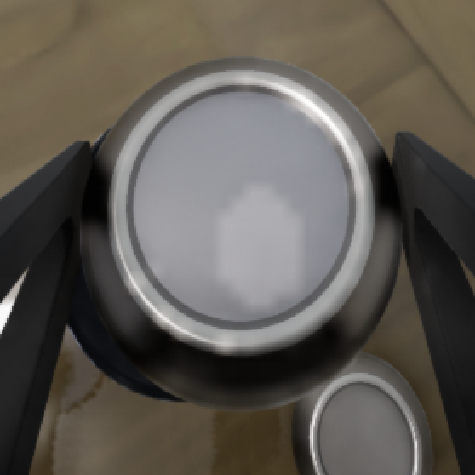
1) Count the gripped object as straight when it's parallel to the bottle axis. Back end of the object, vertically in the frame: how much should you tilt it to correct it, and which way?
6.2°, down
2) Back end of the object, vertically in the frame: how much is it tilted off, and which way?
6.2°, up
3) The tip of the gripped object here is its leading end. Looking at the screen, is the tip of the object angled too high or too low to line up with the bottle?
Too low
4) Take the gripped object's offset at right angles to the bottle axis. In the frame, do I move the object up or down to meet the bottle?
down
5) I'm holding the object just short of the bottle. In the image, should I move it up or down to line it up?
down
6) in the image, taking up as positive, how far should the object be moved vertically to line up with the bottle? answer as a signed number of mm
-2.8 mm
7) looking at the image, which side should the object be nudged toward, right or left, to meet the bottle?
left
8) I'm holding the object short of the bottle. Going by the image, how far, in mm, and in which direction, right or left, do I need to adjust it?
11.1 mm, left
